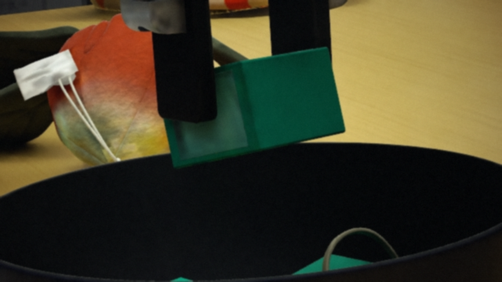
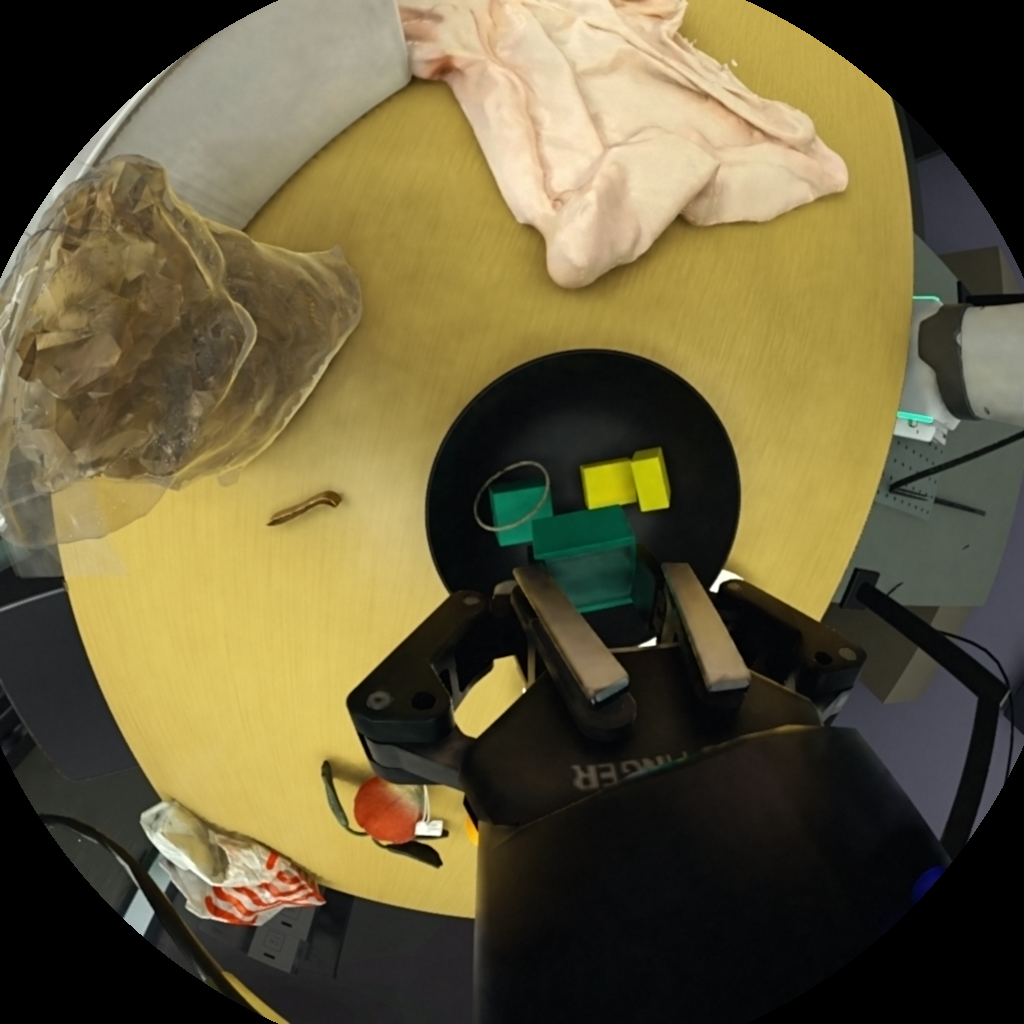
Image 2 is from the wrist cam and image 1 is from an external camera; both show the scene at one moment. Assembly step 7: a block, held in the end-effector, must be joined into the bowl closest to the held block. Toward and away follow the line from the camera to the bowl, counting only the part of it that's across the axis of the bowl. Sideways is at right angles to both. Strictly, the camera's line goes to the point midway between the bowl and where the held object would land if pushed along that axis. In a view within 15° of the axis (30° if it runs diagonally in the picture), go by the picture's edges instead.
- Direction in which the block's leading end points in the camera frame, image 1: [0.21, 0.98, 0.00]

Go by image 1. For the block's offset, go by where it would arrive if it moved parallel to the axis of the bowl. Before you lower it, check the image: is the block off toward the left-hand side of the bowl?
No

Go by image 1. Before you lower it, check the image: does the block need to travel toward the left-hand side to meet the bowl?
Yes
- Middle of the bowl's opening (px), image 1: (247,202)
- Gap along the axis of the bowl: 13.4 mm

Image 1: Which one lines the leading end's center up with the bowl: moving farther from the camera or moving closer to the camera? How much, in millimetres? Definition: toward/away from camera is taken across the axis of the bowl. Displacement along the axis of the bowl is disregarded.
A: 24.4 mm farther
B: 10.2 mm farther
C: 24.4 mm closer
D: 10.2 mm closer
D
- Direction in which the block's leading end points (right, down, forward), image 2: [0.00, -0.52, 0.86]
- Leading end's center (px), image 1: (260,150)
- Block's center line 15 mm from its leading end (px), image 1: (250,102)

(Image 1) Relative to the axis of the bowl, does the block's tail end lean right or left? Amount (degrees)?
8 degrees left

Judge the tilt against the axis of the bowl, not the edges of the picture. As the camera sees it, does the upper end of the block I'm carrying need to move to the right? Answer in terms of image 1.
Yes
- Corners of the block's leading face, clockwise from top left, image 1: (172,169), (261,150), (347,132), (259,151)
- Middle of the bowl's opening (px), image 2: (596,523)
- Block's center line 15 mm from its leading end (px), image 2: (585,563)

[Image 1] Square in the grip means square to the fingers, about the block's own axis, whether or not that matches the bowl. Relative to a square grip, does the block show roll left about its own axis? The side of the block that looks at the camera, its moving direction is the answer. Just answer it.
No

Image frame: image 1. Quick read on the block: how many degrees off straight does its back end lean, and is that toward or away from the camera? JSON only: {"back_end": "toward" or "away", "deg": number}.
{"back_end": "away", "deg": 12}
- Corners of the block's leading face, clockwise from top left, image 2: (530,519), (619,502), (624,564), (544,579)
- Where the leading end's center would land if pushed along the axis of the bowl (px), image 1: (263,193)
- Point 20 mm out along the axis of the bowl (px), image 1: (242,137)
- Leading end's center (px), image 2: (580,543)
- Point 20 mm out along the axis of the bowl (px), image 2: (605,537)
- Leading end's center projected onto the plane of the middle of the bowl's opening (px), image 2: (575,533)

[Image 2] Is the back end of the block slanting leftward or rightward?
It slants leftward.
